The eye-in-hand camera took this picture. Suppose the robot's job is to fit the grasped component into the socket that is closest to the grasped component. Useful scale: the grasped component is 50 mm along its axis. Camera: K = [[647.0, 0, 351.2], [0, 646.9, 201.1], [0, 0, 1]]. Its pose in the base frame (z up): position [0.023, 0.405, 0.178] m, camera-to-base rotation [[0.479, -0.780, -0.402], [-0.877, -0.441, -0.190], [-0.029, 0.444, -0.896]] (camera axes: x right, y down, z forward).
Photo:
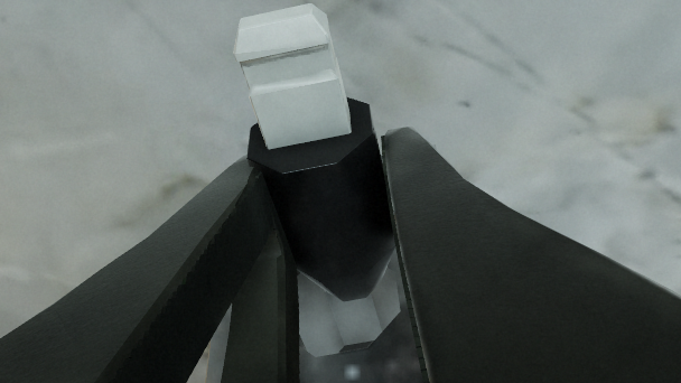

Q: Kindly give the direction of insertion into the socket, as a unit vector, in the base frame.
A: [-0.73, -0.62, -0.30]
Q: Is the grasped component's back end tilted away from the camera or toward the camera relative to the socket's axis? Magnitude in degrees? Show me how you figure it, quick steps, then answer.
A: If it were straight, the grasped component would be seen about 41° from end-on
It's seen about 43° from end-on
Its back end leans 43 - 41 = 2° away from the camera, so its leading end points toward the camera
=> 2° away
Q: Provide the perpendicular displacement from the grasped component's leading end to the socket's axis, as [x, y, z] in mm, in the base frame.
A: [-2.7, 1.8, 2.8]
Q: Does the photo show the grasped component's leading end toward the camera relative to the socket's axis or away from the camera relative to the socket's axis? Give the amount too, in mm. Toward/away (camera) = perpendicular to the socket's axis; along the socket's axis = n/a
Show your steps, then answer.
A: Leading end at (353, 280), socket at (338, 301)
Gap along the axis ≈ 1.3 mm
Pushed straight in, it lands at (355, 285)
Its miss has a component of 9.7 px away from the camera
Scale that way ≈ 4.46 px/mm
Offset = 9.7 / 4.46 = 2.2 mm
=> 2.2 mm away
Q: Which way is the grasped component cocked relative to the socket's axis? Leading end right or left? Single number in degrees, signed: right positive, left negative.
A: -1
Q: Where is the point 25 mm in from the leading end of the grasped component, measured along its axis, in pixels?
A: (321, 170)
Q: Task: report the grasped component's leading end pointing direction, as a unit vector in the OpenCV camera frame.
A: [0.20, 0.74, 0.65]
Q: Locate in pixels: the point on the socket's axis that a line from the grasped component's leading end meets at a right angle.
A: (336, 296)
